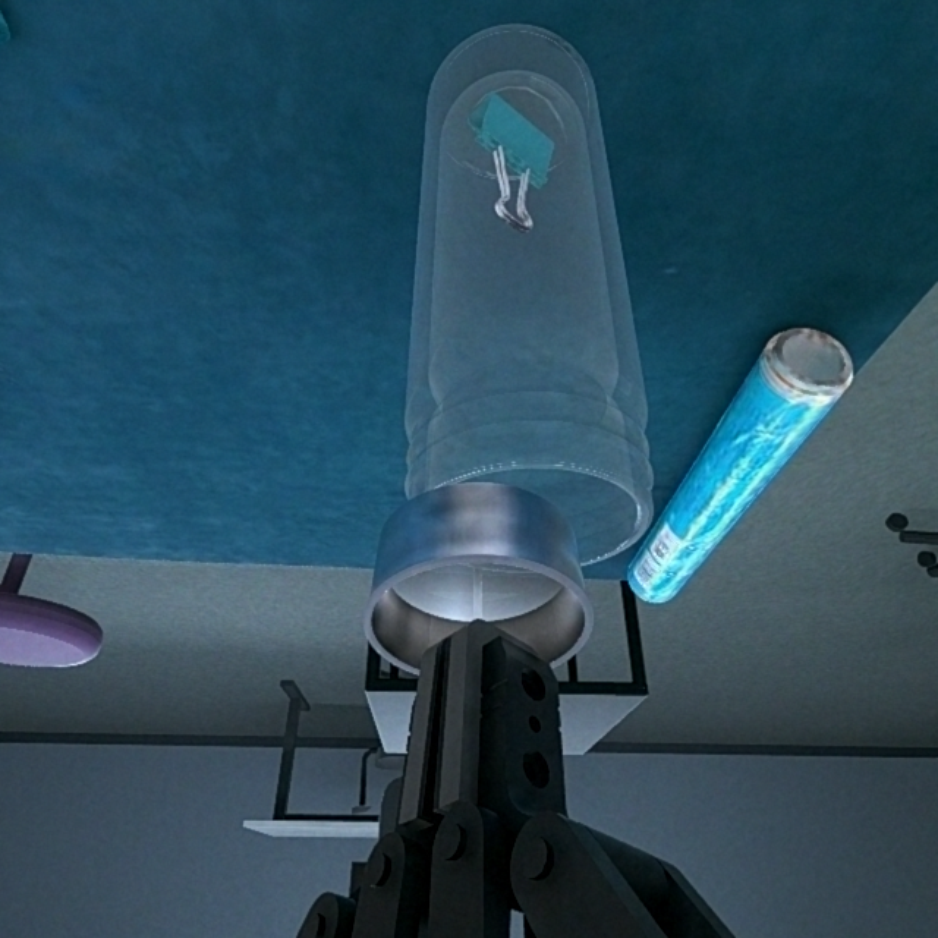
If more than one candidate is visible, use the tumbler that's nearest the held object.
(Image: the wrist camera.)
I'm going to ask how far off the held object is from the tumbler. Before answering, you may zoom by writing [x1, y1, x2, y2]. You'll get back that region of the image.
[230, 210, 780, 760]
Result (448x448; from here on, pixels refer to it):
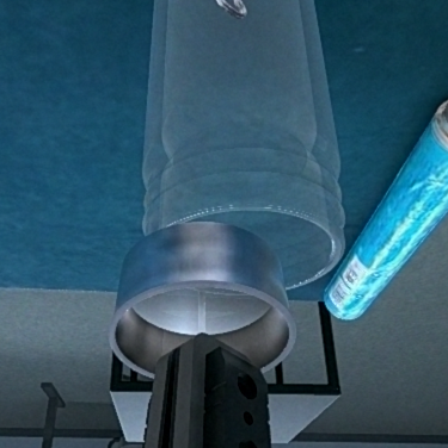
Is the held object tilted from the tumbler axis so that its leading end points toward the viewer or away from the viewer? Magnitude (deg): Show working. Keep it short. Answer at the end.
If it were straight, the held object would be seen about 65° from end-on
It's seen about 52° from end-on
Its back end leans 65 - 52 = 13° toward the viewer, so its leading end points away from the viewer
=> 13° away
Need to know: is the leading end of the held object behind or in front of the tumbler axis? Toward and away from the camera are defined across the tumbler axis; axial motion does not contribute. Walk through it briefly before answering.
Leading end at (201, 276), tumbler at (243, 257)
Gap along the axis ≈ 8.2 mm
Pushed straight in, it lands at (201, 252)
Its miss has a component of 5.9 px toward the viewer
Scale that way ≈ 1.49 px/mm
Offset = 5.9 / 1.49 = 4.0 mm
=> In front
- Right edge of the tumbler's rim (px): (332, 256)
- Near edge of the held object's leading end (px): (197, 221)
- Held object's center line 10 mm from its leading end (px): (201, 304)
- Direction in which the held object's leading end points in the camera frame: [0.00, -0.70, 0.71]
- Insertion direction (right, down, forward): [0.01, -0.85, 0.53]
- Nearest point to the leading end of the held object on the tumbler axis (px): (244, 281)
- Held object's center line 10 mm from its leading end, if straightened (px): (201, 308)
